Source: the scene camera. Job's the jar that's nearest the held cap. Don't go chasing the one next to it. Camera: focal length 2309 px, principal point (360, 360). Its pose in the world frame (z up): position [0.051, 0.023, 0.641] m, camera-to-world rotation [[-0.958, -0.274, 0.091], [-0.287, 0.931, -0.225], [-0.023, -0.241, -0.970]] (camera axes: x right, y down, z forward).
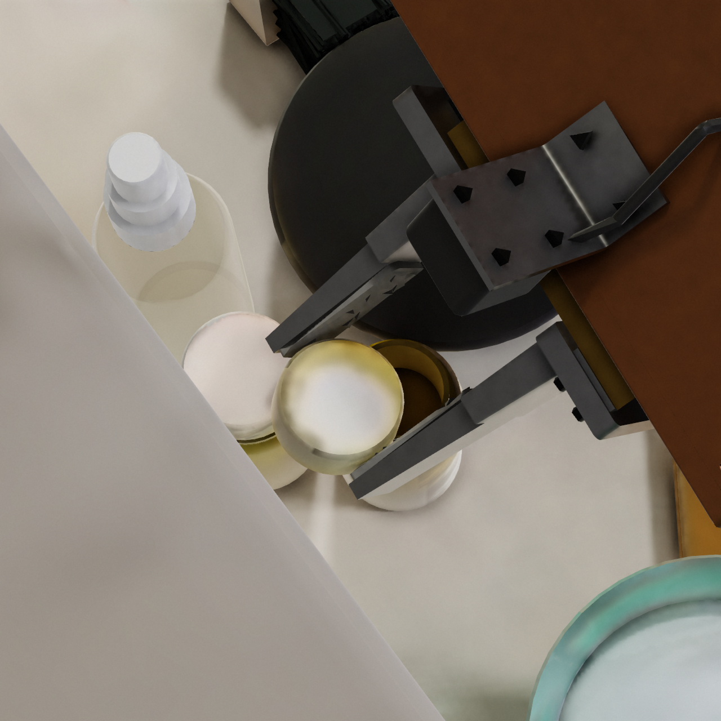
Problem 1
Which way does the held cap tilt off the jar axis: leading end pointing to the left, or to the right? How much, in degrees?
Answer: Left, 8°
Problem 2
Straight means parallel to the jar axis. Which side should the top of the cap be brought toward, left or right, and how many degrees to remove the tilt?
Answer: Left, 8°
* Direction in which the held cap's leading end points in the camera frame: [-0.12, 0.33, 0.94]
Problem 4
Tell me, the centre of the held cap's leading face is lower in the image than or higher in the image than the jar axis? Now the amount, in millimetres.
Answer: Lower, 8 mm
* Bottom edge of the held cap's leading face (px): (335, 476)
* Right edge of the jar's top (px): (449, 390)
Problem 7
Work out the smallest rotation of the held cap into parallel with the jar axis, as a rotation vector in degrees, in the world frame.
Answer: [-8, 6, 0]
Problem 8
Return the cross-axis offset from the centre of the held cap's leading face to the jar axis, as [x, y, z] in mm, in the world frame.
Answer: [-12.5, -12.3, 0.0]
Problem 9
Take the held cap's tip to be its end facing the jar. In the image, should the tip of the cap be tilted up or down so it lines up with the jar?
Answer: up
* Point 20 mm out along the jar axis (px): (396, 371)
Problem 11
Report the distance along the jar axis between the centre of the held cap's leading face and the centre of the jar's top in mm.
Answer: Can't tell exactly when looking along the axis: roughly 0 to 60 mm. A look from the side would settle it.
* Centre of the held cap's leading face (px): (334, 415)
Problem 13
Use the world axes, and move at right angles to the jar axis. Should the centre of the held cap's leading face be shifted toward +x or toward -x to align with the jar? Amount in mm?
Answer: -x, 12 mm
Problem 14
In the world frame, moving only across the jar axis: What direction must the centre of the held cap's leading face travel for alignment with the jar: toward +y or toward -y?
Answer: -y
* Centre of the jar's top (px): (397, 390)
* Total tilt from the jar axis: 10°
